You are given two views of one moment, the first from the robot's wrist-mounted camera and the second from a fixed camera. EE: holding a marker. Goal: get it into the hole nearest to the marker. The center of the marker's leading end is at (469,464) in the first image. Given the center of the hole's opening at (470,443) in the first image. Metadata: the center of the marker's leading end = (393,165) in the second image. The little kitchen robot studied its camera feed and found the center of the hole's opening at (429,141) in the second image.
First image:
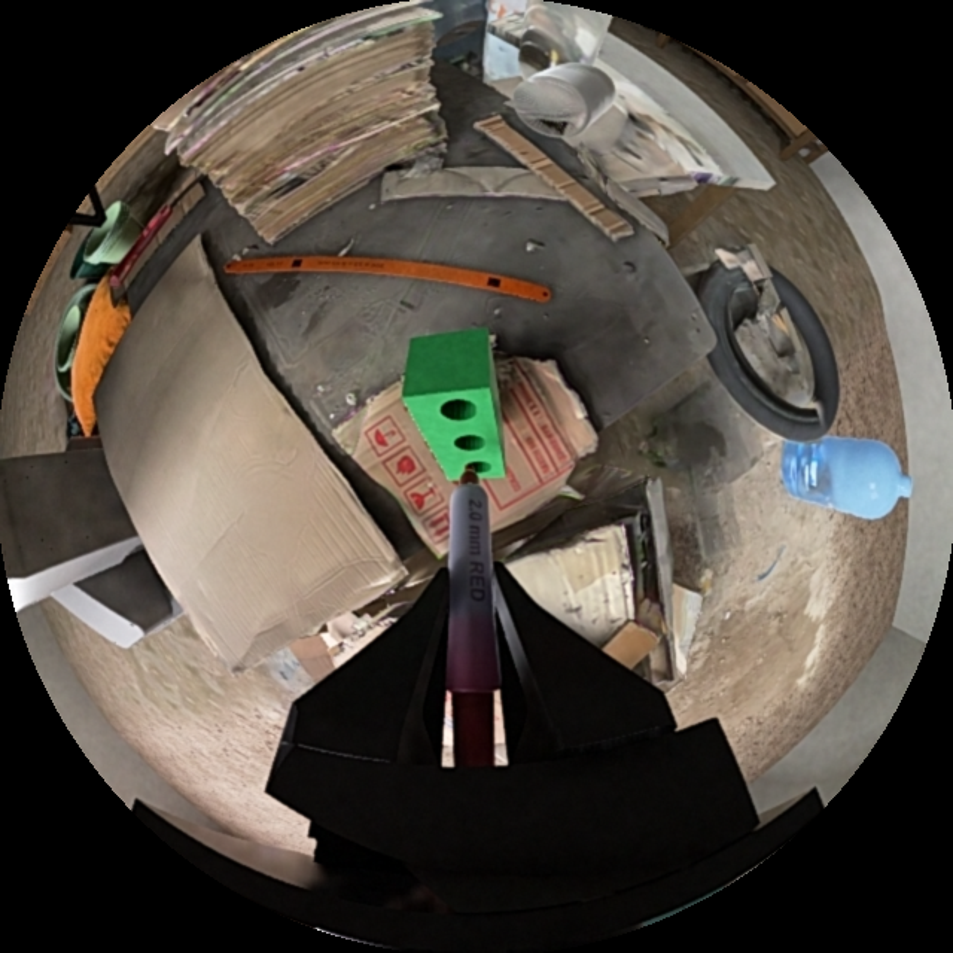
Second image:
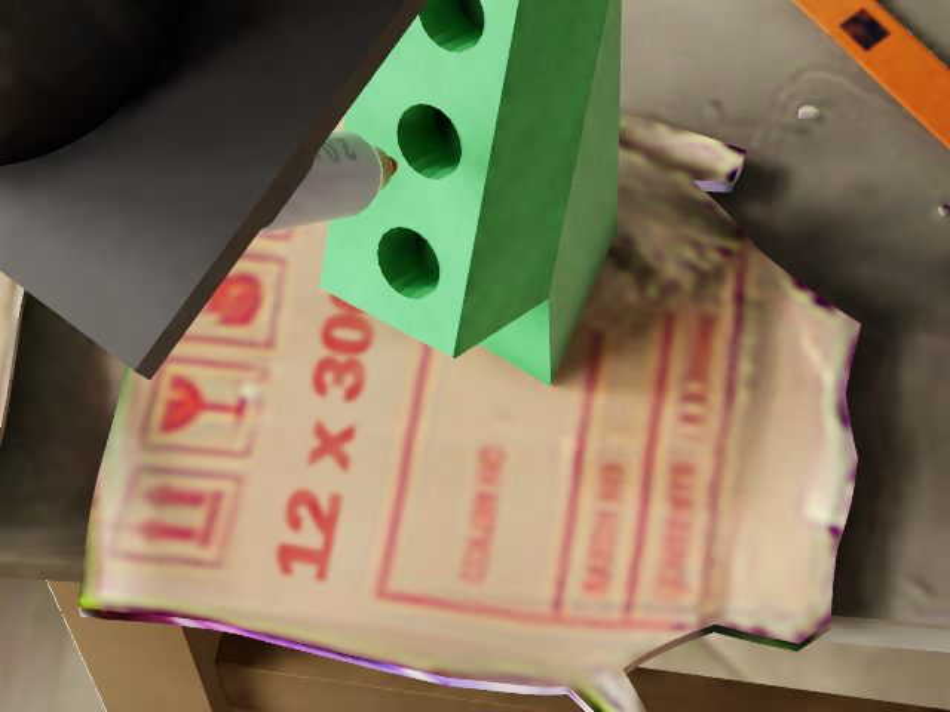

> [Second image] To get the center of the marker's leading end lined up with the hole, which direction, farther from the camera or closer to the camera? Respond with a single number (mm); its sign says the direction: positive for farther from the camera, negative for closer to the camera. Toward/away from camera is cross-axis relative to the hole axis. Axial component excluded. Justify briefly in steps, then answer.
The second image: leading end at (393,165), hole at (429,141)
The first image: leading end at (469,464), hole at (470,443)
Let g be the gap along the axis, d the offset away from the second image's camera, and s the offset downward in the second image
s ≈ 0.8 mm
In the second image it looks 7.9 mm out along the axis: 0.66 g + 0.75 d = 7.9
In the first image it looks 9.6 mm out along the axis: 0.87 g + 0.4 d + 0.28 s = 9.6
Solving: g = 10.0 mm, d = 1.8 mm
=> -1.8
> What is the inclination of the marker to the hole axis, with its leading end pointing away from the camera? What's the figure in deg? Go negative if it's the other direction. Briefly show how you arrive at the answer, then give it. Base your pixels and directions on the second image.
Leading end at (393,165)
20 mm back along its center line: (341,173)
If it were straight, that would be at (328,200)
The difference has a component of 19.8 px closer to the camera
At about 3.98 px/mm, that's 19.8 / 3.98 = 5.0 mm
Its rear end leans asin(5.0 / 20) = 14° that way, so its leading end points farther from the camera
=> 14
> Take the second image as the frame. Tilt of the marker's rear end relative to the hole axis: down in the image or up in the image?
Up
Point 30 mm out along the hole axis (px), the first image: (469,504)
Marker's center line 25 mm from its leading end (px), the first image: (469,508)
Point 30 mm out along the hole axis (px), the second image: (332,193)
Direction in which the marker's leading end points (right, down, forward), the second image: [0.45, -0.14, 0.88]
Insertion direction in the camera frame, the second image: [0.57, -0.37, 0.73]
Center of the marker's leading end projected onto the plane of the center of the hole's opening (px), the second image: (424,148)
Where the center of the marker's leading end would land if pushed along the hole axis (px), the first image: (469,445)
